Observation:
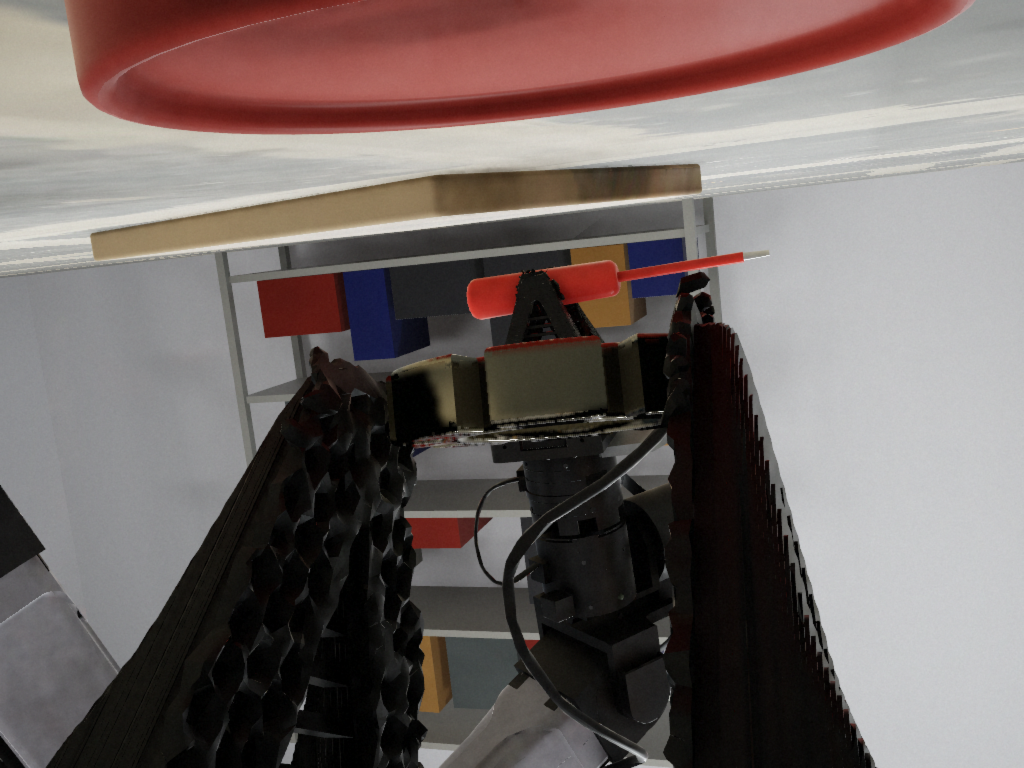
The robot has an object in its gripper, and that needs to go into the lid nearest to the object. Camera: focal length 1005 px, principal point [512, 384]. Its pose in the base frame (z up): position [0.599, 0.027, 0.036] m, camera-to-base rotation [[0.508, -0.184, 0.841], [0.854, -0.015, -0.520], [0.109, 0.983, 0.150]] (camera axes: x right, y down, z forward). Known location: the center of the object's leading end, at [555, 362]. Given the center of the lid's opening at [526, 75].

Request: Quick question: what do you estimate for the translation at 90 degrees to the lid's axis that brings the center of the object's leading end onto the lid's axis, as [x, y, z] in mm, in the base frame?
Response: [5.7, -3.0, 0.0]
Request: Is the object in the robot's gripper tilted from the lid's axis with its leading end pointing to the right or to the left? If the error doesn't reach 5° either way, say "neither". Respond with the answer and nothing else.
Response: neither
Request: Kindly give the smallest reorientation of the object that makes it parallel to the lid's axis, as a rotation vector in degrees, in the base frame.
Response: [7, 13, 0]
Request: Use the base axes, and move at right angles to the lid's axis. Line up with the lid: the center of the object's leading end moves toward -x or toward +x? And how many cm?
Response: +x, 0.57 cm
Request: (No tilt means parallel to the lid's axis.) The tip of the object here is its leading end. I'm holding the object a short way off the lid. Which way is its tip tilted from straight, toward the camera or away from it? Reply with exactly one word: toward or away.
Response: away
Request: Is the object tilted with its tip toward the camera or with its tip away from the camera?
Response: It's tilted 14.8° with its tip away from the camera.
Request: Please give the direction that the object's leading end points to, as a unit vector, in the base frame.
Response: [0.22, -0.12, -0.97]
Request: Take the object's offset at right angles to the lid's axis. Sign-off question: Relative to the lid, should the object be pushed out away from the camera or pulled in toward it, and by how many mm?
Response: Out away from the camera, 6.5 mm
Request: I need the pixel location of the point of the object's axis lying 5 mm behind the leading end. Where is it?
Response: [560, 408]
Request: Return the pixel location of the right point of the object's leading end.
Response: [726, 345]
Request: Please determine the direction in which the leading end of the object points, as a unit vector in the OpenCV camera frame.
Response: [-0.09, -0.99, 0.11]
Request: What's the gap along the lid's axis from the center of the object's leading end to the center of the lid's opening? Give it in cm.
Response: 3.14 cm
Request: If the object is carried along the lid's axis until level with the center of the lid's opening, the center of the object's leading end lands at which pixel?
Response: [525, 65]
